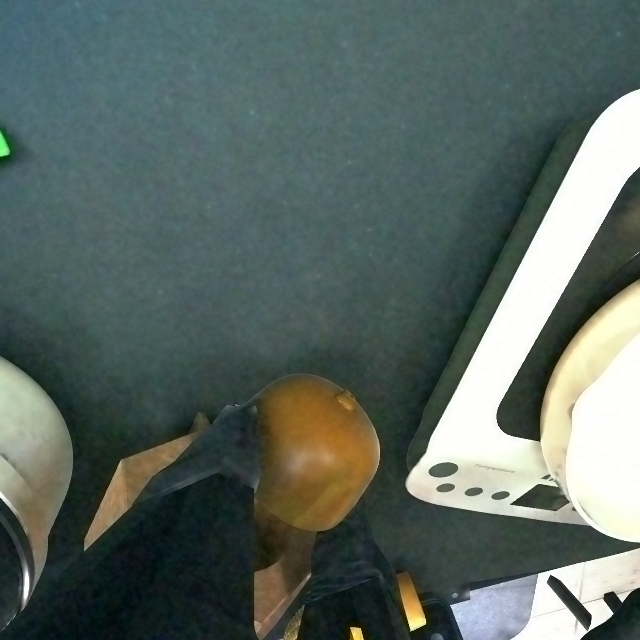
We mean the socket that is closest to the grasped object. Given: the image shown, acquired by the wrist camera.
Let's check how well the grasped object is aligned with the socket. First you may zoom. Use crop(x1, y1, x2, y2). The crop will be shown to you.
crop(70, 290, 420, 640)
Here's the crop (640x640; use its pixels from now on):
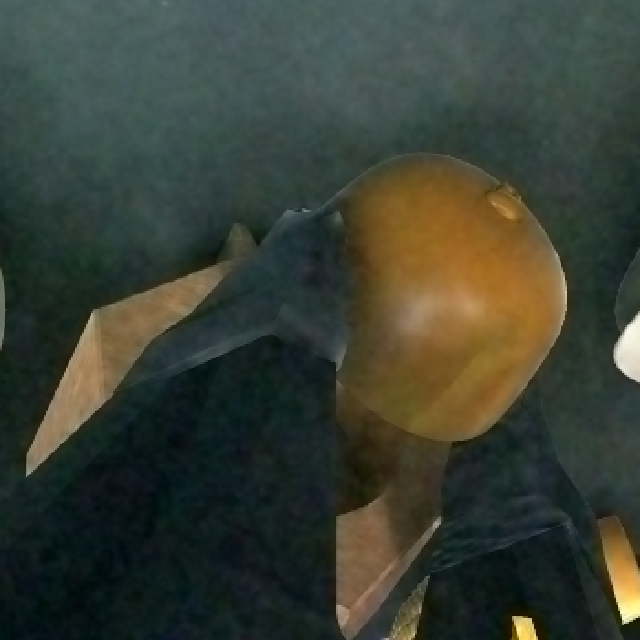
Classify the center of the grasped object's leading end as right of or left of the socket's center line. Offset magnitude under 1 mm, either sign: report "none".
Right
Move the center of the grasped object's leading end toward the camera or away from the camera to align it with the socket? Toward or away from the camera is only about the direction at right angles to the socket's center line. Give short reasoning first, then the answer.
Leading end at (395, 322), socket at (288, 396)
Gap along the axis ≈ 33.5 mm
Pushed straight in, it lands at (311, 455)
Its miss has a component of 37.0 px toward the camera
Scale that way ≈ 4.18 px/mm
Offset = 37.0 / 4.18 = 8.9 mm
Answer: Away
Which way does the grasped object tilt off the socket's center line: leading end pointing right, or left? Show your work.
Leading end at (395, 322)
30 mm back along its center line: (512, 203)
If it were straight, that would be at (481, 184)
The difference has a component of 37.1 px right
At about 6.39 px/mm, that's 37.1 / 6.39 = 5.8 mm
Its tail end leans asin(5.8 / 30) = 11° that way, so its leading end points left
Answer: Left
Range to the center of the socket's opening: 17.0 cm
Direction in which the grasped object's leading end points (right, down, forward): [-0.64, 0.72, 0.27]
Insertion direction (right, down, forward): [-0.47, 0.83, 0.31]
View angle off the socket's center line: 47°
